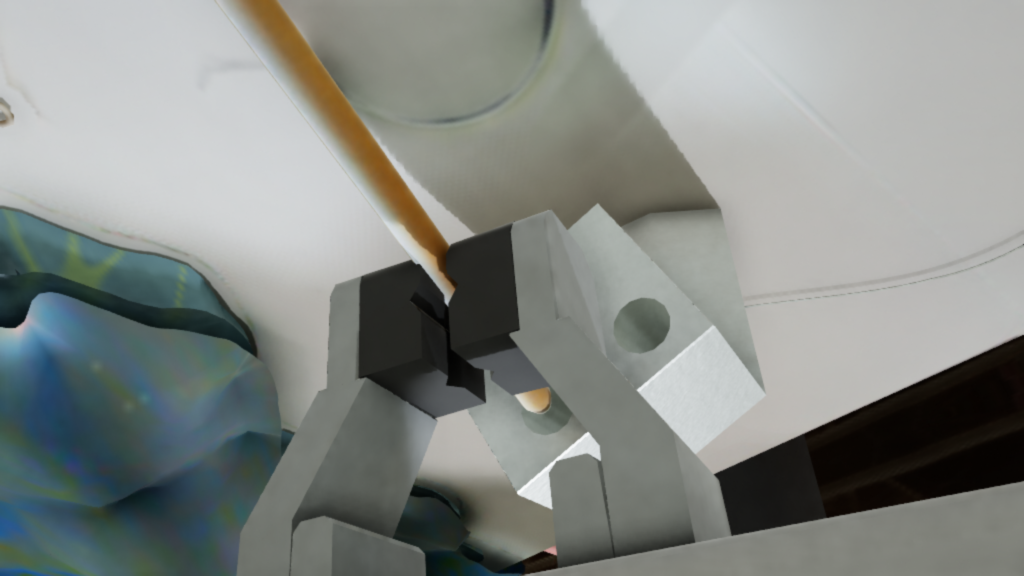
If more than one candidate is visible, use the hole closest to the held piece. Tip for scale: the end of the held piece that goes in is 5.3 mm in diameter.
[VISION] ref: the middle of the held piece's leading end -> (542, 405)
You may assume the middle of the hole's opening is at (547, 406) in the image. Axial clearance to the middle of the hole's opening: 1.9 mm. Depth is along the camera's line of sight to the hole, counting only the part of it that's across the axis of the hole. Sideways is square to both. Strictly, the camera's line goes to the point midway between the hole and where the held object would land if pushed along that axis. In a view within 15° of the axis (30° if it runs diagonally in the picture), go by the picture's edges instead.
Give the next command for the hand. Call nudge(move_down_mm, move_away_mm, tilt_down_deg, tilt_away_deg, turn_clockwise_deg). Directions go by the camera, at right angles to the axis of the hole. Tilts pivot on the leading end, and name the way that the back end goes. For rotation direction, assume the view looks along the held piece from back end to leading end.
nudge(-0.4, 0.3, 14, -8, 0)

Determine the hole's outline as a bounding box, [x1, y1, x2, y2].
[521, 378, 574, 434]

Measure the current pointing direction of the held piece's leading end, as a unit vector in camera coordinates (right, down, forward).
[0.42, 0.64, 0.64]

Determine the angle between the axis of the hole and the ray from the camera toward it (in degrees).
31

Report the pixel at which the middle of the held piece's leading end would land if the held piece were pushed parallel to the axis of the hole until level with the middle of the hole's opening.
(547, 409)
